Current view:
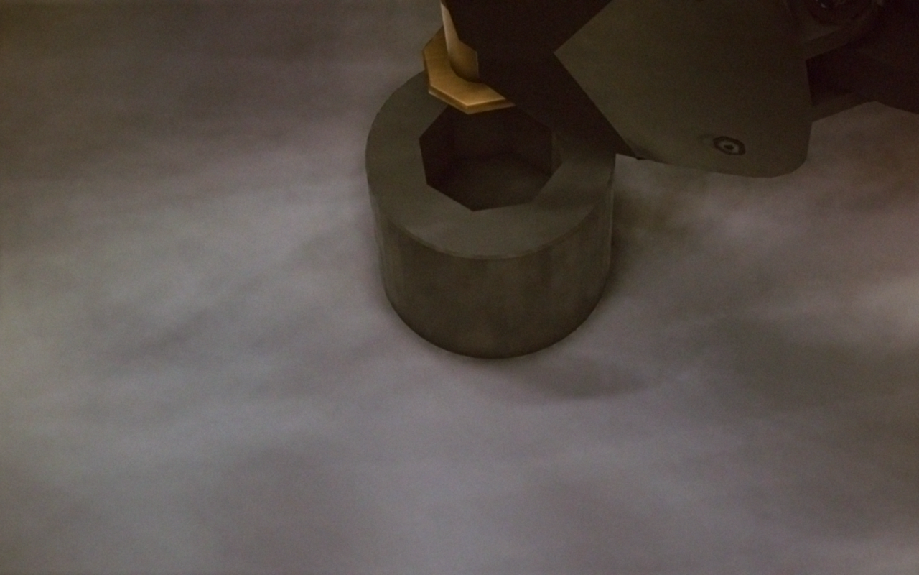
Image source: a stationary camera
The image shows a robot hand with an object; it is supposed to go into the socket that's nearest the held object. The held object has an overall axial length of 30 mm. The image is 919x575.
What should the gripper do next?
Swing the object's rear end 2.6° to the right, pivoting on its bottom. Shift the object 2.5 mm nearer to the camera. Then slide it straight in.

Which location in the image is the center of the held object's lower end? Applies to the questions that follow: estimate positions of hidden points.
(482, 65)

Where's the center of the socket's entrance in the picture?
(490, 151)

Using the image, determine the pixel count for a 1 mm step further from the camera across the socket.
5.0

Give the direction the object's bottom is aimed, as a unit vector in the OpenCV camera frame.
[0.08, 0.49, 0.87]

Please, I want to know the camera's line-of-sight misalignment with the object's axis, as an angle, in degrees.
36.3

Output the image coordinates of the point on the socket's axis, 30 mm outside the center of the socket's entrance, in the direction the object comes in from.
(485, 36)

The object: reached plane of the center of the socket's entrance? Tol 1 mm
No

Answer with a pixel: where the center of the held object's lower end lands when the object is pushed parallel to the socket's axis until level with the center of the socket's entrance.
(485, 138)
